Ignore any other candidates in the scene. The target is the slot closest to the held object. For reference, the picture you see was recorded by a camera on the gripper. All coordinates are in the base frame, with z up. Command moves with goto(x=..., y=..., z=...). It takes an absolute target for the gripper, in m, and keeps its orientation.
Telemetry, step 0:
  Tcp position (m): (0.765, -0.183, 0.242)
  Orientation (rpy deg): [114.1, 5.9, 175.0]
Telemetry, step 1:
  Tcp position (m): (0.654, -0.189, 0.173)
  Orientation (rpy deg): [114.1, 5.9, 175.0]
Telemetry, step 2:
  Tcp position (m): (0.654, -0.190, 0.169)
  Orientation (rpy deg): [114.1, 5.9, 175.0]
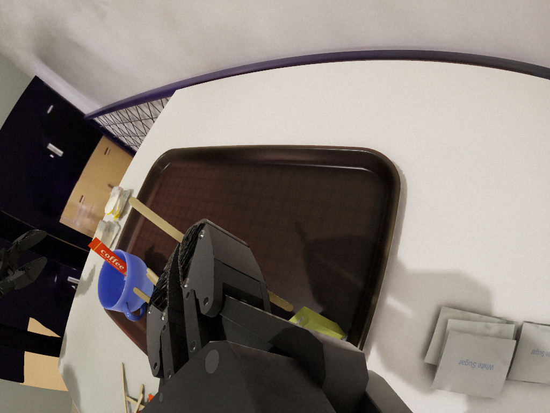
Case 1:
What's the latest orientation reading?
[114.1, 5.9, 175.0]

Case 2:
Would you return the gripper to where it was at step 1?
goto(x=0.654, y=-0.189, z=0.173)
